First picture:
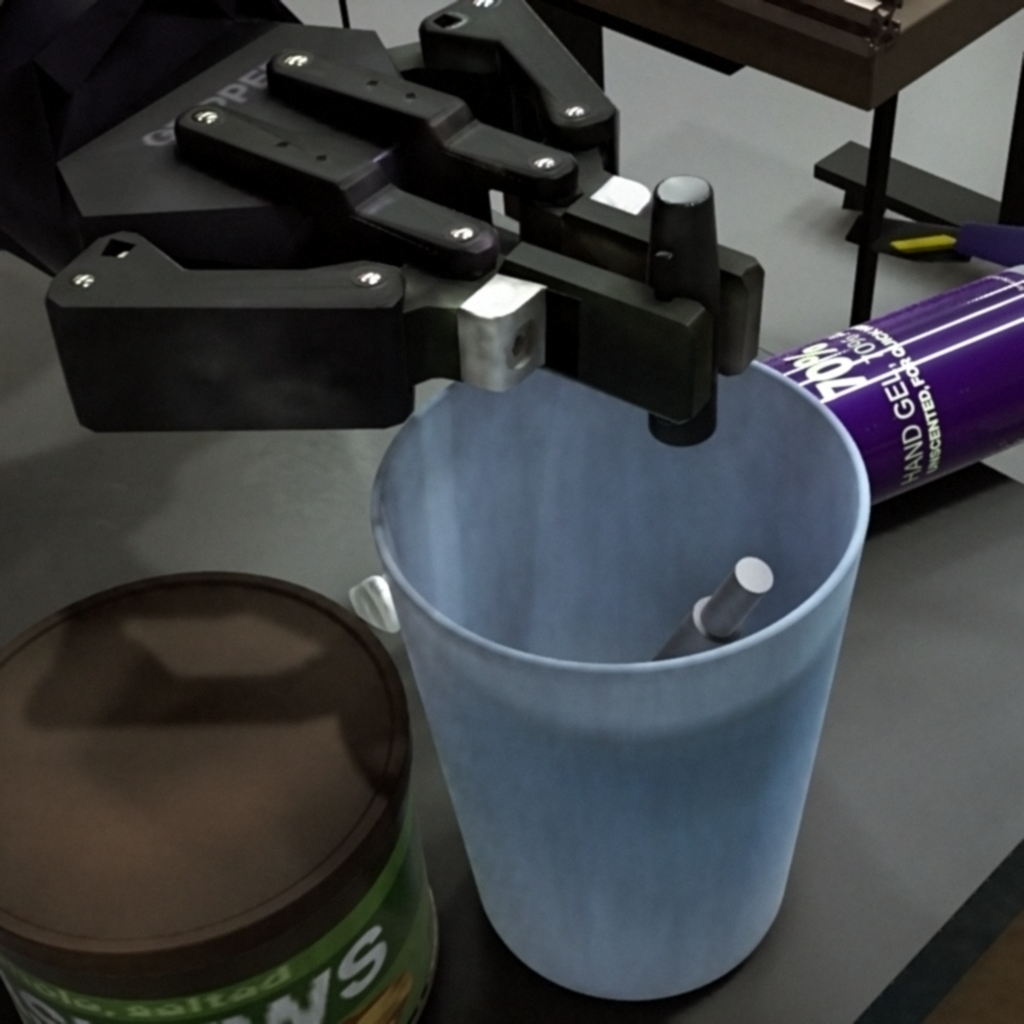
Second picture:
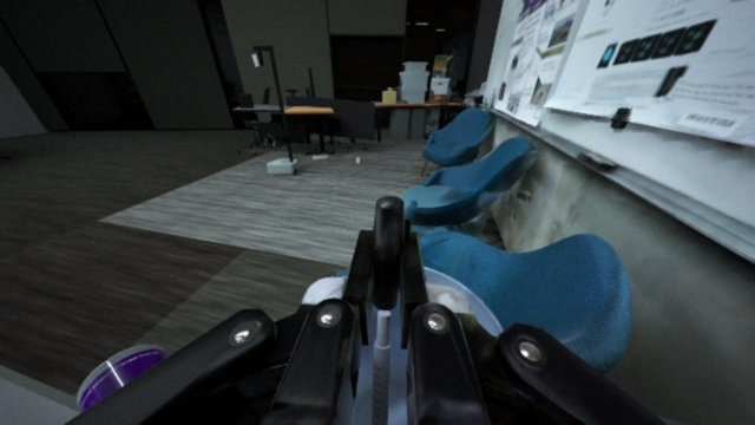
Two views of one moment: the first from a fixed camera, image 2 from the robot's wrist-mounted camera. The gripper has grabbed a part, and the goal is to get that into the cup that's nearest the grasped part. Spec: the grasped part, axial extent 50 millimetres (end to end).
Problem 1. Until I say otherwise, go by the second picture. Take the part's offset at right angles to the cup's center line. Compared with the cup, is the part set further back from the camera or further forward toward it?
Further back
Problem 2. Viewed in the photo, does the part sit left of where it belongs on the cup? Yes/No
Yes
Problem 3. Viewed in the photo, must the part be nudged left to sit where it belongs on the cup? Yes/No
No
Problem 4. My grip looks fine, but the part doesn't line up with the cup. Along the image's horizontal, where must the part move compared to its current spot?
To the right of it.
